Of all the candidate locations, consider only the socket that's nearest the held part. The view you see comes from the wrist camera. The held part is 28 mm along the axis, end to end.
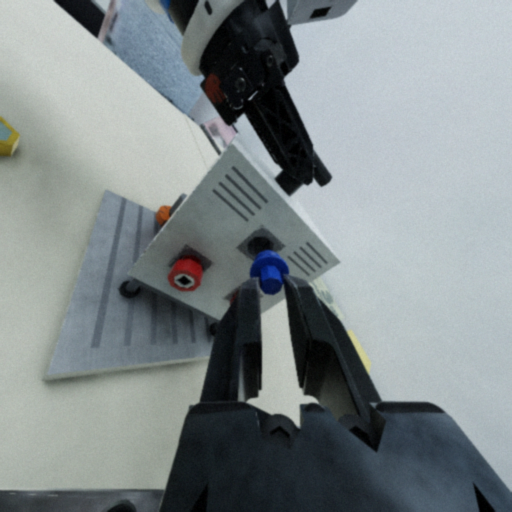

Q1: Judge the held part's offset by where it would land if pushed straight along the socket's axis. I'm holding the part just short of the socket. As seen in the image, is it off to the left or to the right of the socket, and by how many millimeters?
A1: To the right, 3.9 mm

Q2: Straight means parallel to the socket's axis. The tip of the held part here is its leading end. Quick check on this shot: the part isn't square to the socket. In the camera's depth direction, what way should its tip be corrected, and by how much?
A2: Toward the camera, 10°

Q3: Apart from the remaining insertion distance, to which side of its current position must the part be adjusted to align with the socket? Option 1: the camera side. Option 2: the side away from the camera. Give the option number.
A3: 2
